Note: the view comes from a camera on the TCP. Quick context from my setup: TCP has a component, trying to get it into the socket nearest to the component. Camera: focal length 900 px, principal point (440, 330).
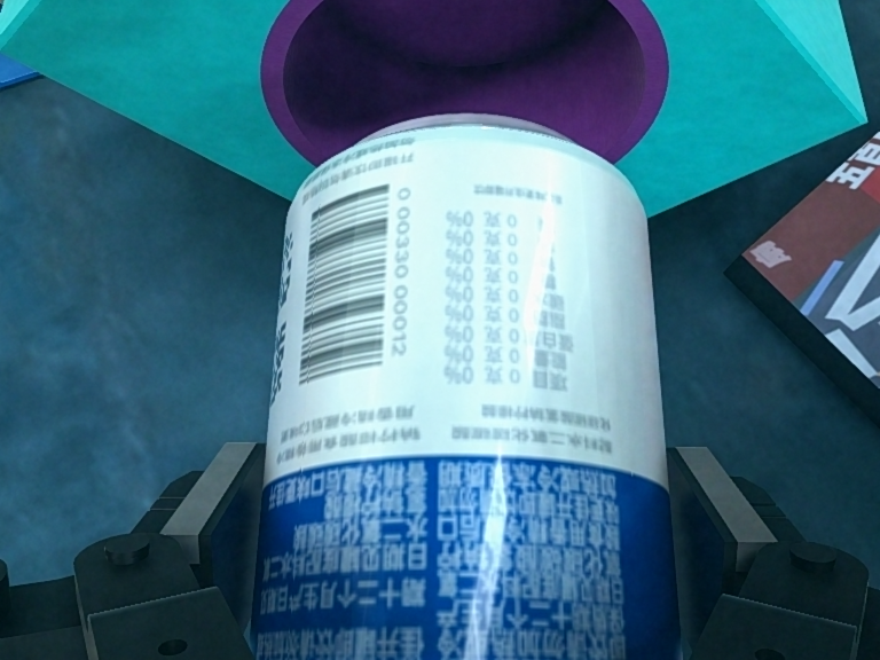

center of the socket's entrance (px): (463, 98)
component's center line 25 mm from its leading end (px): (465, 314)
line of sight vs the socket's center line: 50 degrees
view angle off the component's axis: 59 degrees
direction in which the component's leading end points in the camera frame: [0.01, -0.93, 0.37]
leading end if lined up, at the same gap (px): (463, 189)
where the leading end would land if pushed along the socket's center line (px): (465, 98)
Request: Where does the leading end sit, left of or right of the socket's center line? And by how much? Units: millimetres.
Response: 0.4 mm right
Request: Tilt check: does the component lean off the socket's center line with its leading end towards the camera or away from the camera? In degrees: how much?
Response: 4 degrees towards
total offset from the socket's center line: 0.4 mm
